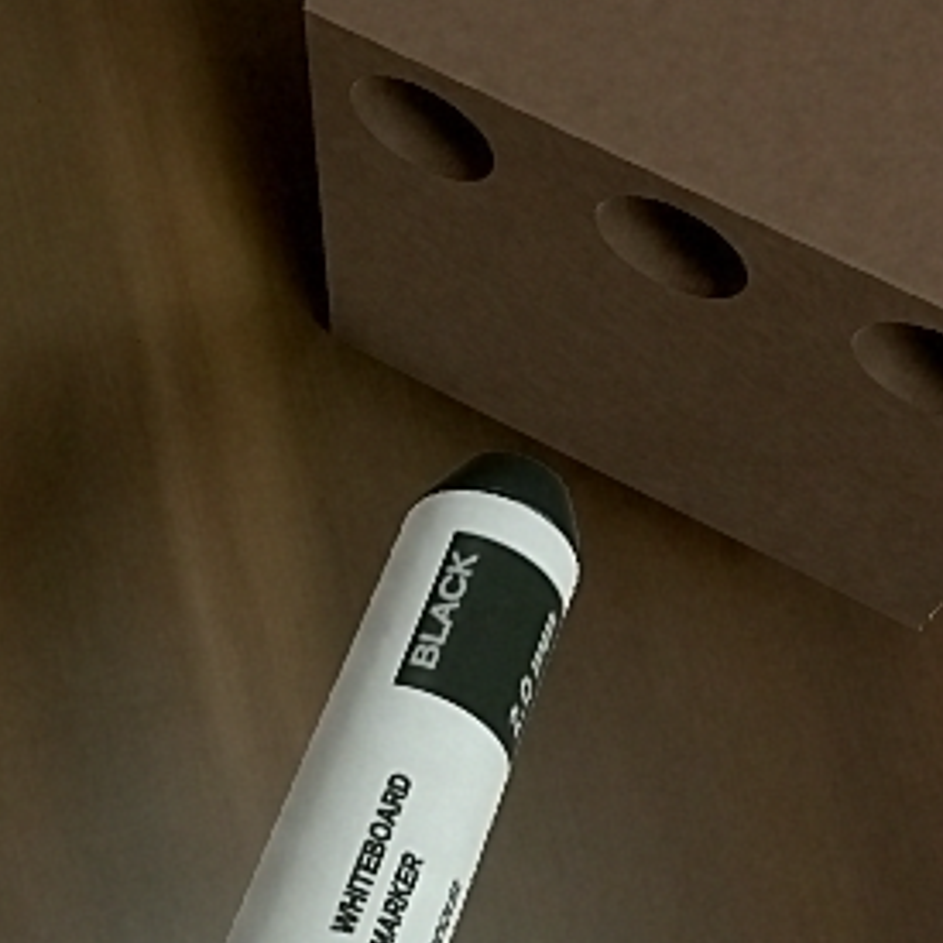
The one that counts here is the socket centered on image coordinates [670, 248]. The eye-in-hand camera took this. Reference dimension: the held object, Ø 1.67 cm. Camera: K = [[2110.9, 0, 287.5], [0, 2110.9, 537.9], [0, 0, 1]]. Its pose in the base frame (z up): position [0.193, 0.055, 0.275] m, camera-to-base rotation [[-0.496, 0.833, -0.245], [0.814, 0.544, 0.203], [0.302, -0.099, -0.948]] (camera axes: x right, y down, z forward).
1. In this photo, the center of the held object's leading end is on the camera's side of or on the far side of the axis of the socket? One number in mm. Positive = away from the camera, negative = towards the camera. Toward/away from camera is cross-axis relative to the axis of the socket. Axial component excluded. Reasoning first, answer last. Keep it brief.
Leading end at [516, 485], socket at [670, 248]
Gap along the axis ≈ 35.3 mm
Pushed straight in, it lands at [685, 187]
Its miss has a component of 60.0 px towards the camera
Scale that way ≈ 4.57 px/mm
Offset = 60.0 / 4.57 = 13.1 mm
Final answer: -13.1
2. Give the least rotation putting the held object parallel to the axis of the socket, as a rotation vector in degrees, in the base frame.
[0, 20, -1]
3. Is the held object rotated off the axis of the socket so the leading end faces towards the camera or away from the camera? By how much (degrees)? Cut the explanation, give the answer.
19 degrees away
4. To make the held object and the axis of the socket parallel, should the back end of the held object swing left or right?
left
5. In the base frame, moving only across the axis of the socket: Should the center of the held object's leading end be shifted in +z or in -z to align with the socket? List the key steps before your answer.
Move right ≈ 1.7 mm, along [0.00, 0.96, 0.29]
Move away from the camera ≈ 13.1 mm, along [0.00, 0.29, -0.96]
z: 1.7 × 0.29 + 13.1 × -0.96 = -12.1 mm
Final answer: -z
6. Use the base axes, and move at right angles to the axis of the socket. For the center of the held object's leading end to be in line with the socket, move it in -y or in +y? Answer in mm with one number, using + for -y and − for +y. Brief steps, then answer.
Move right ≈ 1.7 mm, along [0.00, 0.96, 0.29]
Move away from the camera ≈ 13.1 mm, along [0.00, 0.29, -0.96]
y: 1.7 × 0.96 + 13.1 × 0.29 = 5.4 mm
Final answer: -5.4
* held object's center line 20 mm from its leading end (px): [450, 653]
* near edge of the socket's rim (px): [690, 214]
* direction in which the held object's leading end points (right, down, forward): [0.35, -0.75, 0.56]
